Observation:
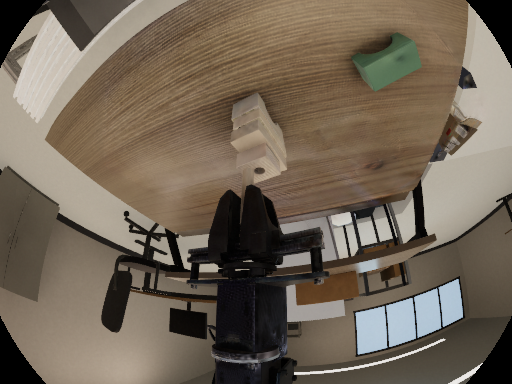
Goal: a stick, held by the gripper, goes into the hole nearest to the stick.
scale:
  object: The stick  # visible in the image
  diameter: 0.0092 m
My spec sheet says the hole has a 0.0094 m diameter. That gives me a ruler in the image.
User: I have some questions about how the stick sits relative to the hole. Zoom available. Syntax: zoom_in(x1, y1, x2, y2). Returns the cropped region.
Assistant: zoom_in(180, 110, 280, 210)
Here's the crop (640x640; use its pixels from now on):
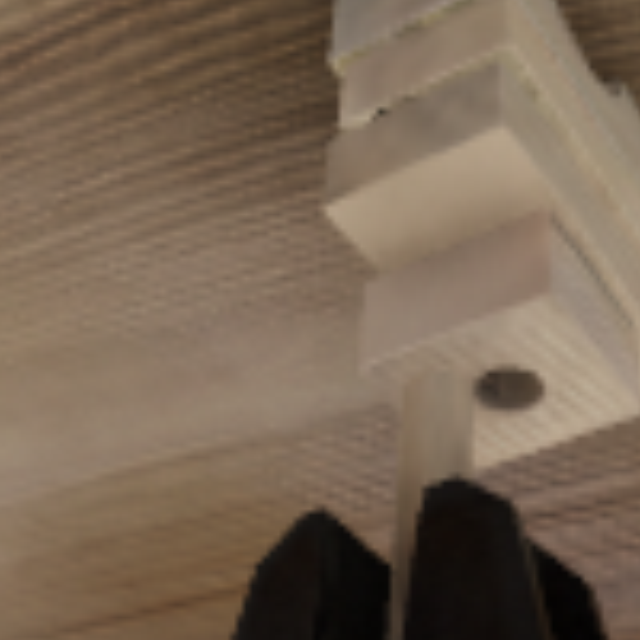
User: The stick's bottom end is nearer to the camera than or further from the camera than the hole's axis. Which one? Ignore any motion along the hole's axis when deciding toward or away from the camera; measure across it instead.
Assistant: Nearer
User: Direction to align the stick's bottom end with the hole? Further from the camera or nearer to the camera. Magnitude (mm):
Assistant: 8.1 mm further
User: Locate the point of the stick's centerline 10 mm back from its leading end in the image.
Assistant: x=435, y=454
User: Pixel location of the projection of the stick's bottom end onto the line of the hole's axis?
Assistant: x=510, y=428
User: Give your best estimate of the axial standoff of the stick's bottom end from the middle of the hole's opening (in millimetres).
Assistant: 6.3
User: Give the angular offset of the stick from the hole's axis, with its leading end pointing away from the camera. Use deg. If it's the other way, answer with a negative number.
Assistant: 0
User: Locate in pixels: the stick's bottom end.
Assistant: x=437, y=392
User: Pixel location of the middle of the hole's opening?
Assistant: x=509, y=392
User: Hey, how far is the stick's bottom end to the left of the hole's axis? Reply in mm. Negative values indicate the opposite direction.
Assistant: 9.5
